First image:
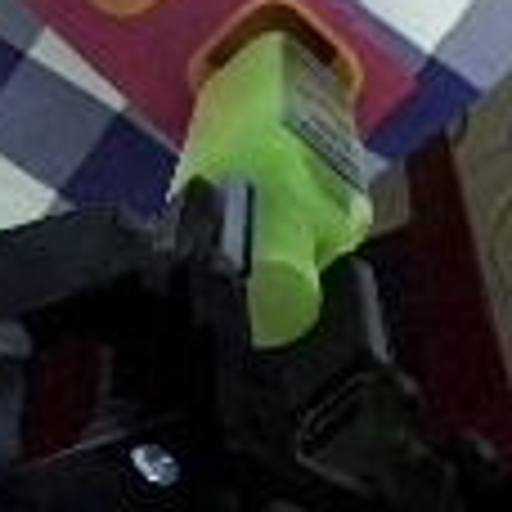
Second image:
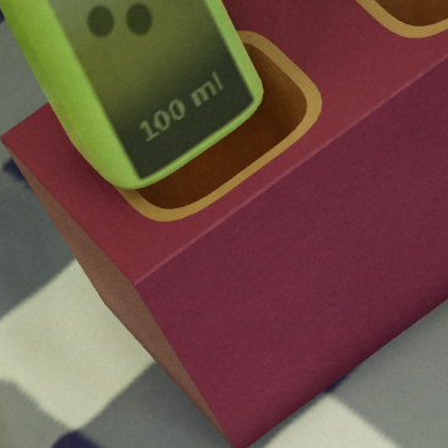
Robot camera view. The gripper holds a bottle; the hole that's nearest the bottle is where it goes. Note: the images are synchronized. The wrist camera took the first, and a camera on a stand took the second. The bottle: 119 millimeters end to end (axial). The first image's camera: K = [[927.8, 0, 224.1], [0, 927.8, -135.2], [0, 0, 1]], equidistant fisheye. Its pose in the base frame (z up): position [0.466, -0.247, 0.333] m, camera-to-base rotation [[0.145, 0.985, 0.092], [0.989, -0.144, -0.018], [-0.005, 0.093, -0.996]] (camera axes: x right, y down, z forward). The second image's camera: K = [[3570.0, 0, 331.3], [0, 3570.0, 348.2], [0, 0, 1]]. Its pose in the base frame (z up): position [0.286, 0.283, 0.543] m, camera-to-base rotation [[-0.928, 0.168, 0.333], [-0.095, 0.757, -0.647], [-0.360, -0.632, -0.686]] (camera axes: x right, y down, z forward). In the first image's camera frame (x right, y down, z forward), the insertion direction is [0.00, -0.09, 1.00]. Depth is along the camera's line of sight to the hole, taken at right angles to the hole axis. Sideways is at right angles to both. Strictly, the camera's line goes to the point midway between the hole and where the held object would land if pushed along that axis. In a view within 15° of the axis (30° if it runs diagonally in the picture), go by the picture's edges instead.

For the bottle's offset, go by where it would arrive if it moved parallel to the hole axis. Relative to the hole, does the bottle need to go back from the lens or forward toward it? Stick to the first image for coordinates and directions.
Forward toward the lens, 7.4 mm.

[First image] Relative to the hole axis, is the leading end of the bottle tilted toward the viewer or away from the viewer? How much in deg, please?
toward, 1°

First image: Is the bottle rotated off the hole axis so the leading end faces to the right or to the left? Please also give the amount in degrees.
right, 4°

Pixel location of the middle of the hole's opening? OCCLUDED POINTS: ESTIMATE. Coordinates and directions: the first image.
x=275, y=76

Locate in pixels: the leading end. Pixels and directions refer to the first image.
x=274, y=102

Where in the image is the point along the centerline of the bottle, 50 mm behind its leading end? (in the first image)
x=271, y=171

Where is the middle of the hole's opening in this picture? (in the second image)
x=203, y=124

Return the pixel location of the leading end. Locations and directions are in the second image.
x=167, y=116

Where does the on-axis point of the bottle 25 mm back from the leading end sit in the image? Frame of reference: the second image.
x=121, y=30

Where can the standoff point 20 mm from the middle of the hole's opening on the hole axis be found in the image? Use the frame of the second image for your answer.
x=167, y=60

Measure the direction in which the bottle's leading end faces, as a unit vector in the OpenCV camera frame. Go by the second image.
[0.36, 0.68, 0.64]

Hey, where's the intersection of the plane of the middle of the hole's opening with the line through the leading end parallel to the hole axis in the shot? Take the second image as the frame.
x=173, y=125

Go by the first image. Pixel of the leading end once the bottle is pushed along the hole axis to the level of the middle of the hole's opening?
x=274, y=99

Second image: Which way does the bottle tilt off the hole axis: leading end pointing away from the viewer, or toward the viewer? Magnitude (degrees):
toward, 3°

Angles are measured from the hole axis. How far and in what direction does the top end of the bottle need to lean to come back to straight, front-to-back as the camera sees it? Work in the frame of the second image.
3° toward the camera
